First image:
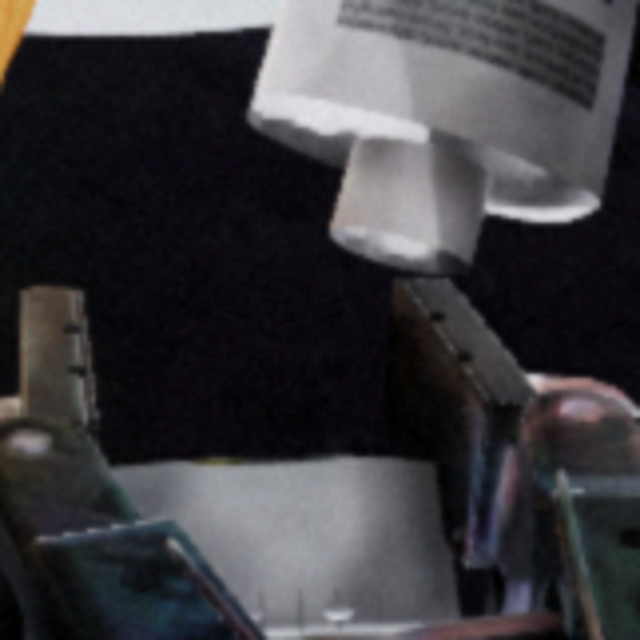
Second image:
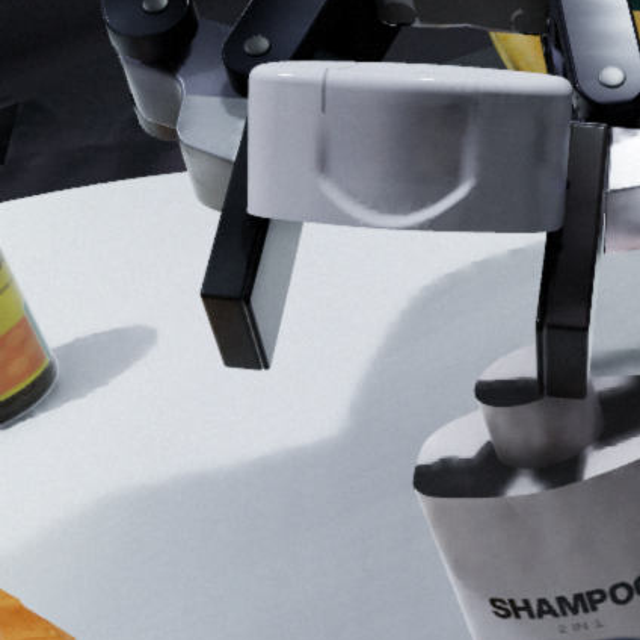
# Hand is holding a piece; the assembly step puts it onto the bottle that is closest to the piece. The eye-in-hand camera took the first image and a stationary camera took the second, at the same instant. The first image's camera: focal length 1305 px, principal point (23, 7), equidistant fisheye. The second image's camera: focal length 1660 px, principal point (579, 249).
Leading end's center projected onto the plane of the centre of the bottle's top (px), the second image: (476, 400)
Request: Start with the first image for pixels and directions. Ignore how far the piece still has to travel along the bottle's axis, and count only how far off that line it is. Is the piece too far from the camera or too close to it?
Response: Too far from the camera, by 3 mm.
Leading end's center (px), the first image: (252, 490)
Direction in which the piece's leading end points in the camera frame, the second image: [-0.05, 0.99, 0.16]
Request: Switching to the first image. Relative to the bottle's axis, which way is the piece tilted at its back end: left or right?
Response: Right
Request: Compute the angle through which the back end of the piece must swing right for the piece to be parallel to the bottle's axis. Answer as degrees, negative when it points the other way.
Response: -21
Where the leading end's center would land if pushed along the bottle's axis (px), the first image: (329, 239)
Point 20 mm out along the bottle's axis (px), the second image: (490, 262)
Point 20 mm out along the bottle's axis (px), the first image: (354, 410)
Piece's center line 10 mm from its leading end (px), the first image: (256, 569)
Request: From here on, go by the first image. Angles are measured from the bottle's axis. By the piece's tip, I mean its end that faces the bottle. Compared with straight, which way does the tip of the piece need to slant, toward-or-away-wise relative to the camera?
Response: Toward the camera
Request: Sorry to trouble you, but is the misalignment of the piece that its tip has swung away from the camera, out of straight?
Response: Yes
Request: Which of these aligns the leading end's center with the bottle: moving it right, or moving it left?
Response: Right
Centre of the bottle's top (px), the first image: (399, 252)
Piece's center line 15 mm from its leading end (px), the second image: (411, 113)
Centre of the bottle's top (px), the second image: (528, 373)
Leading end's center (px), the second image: (408, 216)
